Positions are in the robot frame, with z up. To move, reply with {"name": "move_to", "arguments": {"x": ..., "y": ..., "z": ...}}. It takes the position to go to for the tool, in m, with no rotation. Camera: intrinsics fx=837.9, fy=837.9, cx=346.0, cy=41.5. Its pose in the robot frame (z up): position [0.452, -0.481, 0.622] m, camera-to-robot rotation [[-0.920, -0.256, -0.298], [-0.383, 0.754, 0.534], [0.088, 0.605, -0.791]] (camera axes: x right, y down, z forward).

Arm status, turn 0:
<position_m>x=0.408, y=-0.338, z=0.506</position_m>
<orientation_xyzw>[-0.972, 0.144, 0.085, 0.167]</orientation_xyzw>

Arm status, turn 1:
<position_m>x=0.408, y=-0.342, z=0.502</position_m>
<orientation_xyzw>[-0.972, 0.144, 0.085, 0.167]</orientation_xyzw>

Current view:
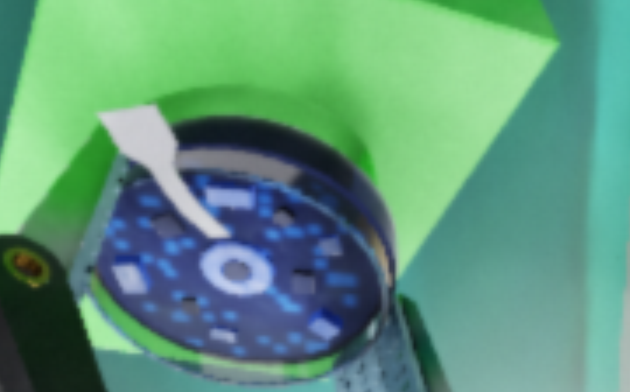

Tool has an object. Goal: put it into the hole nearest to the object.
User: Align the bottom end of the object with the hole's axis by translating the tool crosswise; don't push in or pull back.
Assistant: {"name": "move_to", "arguments": {"x": 0.412, "y": -0.339, "z": 0.502}}

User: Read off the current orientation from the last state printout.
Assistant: [-0.972, 0.144, 0.085, 0.167]

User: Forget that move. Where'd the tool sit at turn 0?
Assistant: x=0.408, y=-0.338, z=0.506
